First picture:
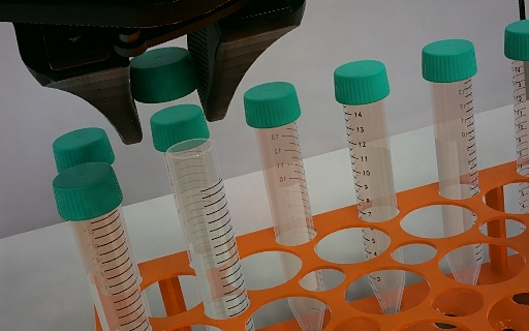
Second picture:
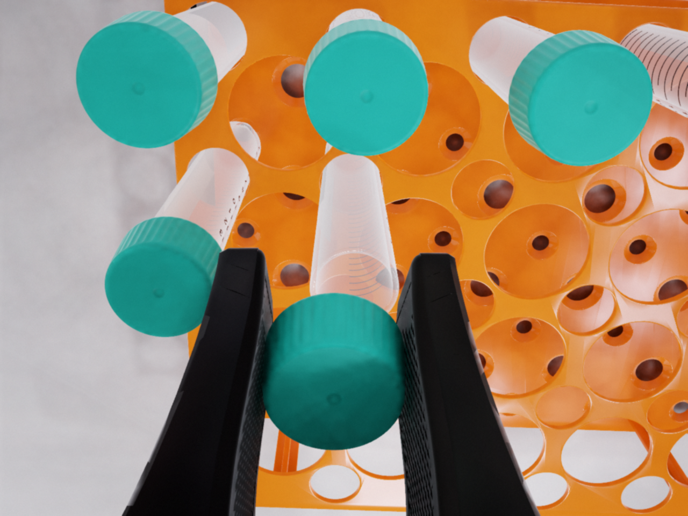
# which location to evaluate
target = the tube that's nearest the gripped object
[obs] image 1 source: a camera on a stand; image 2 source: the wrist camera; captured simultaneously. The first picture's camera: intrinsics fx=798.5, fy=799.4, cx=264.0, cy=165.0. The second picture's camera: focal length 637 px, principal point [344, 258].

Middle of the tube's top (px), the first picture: [190, 148]
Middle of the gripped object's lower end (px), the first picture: [165, 90]
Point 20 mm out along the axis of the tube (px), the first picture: [177, 91]
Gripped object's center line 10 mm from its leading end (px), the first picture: [159, 60]
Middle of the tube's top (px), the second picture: [354, 288]
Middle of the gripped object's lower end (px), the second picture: [334, 350]
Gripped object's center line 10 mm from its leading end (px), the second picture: [333, 394]
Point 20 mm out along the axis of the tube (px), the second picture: [356, 349]
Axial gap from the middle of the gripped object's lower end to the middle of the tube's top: 21 mm
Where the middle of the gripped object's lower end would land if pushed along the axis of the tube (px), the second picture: [336, 286]
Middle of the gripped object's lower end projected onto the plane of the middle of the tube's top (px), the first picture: [180, 150]
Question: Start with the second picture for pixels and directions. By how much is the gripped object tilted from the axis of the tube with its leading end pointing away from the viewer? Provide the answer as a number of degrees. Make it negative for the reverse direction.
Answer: -3
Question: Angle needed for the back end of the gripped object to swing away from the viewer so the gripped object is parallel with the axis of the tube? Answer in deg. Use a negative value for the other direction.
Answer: -3
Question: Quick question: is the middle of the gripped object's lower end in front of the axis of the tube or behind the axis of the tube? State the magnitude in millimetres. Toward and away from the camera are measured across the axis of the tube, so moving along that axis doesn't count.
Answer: 0 mm
